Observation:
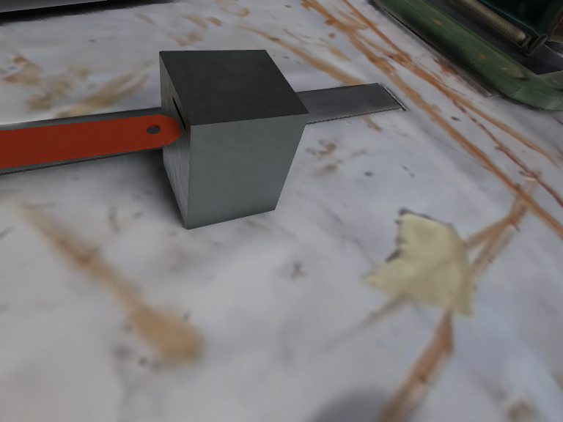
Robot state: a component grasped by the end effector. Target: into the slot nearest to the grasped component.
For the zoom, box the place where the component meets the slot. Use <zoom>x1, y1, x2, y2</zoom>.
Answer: <zoom>0, 0, 270, 270</zoom>
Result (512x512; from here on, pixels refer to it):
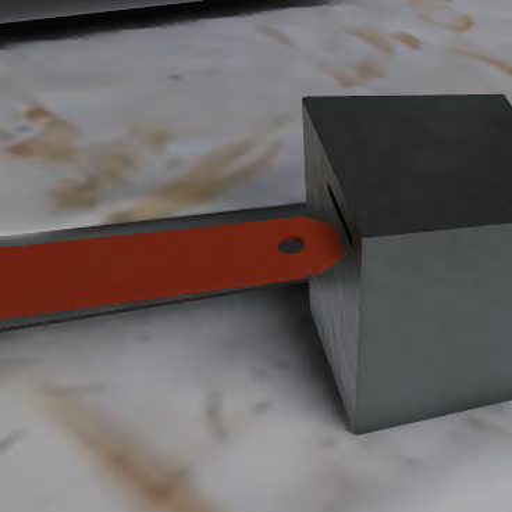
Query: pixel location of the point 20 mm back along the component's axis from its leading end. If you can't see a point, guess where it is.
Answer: [196, 257]
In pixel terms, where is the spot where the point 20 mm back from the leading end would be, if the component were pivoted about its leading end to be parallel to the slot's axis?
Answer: [195, 255]
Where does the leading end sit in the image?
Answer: [338, 241]
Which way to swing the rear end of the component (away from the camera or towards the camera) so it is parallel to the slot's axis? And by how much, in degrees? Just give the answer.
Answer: 5 deg towards
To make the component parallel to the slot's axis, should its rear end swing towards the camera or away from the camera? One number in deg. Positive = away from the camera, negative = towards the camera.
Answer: -5
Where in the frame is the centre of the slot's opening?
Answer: [339, 214]
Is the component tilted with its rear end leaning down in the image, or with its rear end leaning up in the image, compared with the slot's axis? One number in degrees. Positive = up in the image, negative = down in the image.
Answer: -1
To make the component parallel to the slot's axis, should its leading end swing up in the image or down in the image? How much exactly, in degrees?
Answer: 1 deg down
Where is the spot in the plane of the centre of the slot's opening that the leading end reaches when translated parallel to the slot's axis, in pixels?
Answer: [349, 239]
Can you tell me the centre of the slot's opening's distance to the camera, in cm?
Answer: 11.3 cm
